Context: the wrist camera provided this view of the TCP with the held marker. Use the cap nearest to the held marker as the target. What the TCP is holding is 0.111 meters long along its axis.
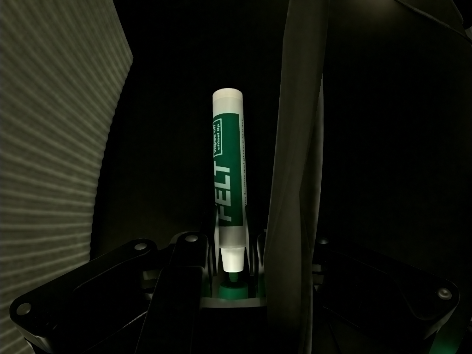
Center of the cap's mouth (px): [234, 284]
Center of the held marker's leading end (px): [234, 281]
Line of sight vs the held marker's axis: 71.9°
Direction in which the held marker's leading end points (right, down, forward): [0.04, 0.99, -0.15]
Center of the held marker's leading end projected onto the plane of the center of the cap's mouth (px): [233, 285]
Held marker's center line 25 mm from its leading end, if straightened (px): [235, 238]
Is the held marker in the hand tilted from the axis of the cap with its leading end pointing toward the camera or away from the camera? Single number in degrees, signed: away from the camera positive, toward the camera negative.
1.1
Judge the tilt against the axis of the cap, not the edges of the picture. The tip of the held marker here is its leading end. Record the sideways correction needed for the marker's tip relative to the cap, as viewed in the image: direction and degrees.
Left, 4.6°
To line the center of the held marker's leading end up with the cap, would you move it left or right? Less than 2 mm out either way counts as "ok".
ok
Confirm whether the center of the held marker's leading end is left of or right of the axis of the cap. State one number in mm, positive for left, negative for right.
0.1
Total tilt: 4.7°
